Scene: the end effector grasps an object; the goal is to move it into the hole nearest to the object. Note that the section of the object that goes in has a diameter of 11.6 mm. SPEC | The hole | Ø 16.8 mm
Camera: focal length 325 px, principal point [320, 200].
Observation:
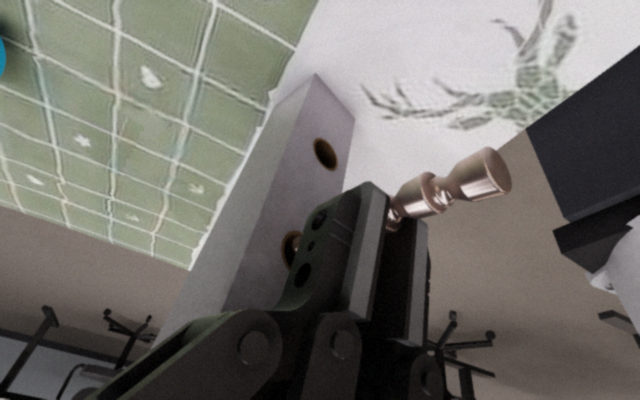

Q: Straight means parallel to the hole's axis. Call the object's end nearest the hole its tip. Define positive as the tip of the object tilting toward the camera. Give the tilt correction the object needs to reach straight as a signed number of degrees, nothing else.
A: 12
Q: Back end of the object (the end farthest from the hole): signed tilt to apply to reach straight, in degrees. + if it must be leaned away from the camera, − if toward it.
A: 12°
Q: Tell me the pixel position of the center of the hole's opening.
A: [299, 254]
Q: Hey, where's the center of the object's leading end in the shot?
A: [300, 247]
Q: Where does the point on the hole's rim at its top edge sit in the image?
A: [292, 234]
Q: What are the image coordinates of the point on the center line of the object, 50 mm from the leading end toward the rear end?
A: [395, 208]
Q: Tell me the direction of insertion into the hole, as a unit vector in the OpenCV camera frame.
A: [-0.73, 0.36, 0.58]
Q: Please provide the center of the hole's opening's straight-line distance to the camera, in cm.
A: 13.4 cm
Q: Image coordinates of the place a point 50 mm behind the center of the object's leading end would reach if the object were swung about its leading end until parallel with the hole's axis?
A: [411, 203]
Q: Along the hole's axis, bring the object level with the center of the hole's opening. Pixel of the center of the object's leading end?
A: [297, 248]
